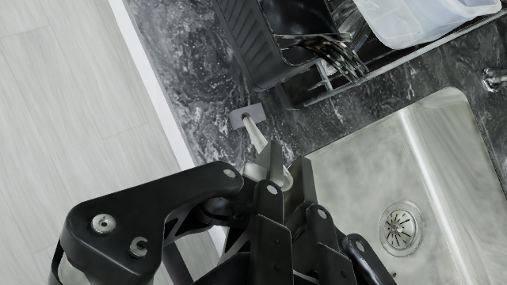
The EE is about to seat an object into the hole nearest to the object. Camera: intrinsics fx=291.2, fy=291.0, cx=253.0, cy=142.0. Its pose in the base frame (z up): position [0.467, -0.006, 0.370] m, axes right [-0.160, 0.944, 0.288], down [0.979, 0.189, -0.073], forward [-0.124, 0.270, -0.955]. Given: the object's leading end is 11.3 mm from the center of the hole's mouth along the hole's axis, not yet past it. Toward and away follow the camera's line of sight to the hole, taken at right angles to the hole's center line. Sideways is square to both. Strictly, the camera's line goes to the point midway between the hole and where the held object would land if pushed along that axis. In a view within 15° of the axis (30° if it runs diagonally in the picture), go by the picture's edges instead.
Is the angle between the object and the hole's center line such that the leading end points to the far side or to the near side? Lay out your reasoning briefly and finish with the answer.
Leading end at (247, 120)
50 mm back along its center line: (251, 127)
If it were straight, that would be at (260, 113)
The difference has a component of 14.0 px to the near side
At about 0.94 px/mm, that's 14.0 / 0.94 = 14.9 mm
Its back end leans asin(14.9 / 50) = 17° that way, so its leading end points to the far side
Answer: Far side

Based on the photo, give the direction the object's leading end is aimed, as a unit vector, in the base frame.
[-0.31, 0.12, -0.94]

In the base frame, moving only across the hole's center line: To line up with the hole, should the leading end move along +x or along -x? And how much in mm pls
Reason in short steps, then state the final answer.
Move toward the bottom of the picture ≈ -4.9 mm, along [0.76, 0.65, 0.00]
Move to the far side ≈ 4.2 mm, along [-0.65, 0.76, 0.00]
x: -4.9 × 0.76 + 4.2 × -0.65 = -6.5 mm
Answer: 6.5 mm -x

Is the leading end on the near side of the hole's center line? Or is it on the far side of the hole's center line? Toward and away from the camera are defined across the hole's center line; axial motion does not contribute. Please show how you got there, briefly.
Leading end at (247, 120), hole at (245, 116)
Gap along the axis ≈ 11.3 mm
Pushed straight in, it lands at (244, 122)
Its miss has a component of 3.3 px to the near side
Scale that way ≈ 0.79 px/mm
Offset = 3.3 / 0.79 = 4.2 mm
Answer: Near side

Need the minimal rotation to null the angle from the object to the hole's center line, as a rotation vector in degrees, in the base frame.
[-7, -18, 0]

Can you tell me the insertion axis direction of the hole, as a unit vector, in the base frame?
[0.00, 0.00, -1.00]

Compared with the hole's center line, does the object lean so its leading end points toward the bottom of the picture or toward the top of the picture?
Up

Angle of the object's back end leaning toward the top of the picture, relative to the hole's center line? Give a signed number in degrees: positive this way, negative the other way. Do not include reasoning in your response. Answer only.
-9
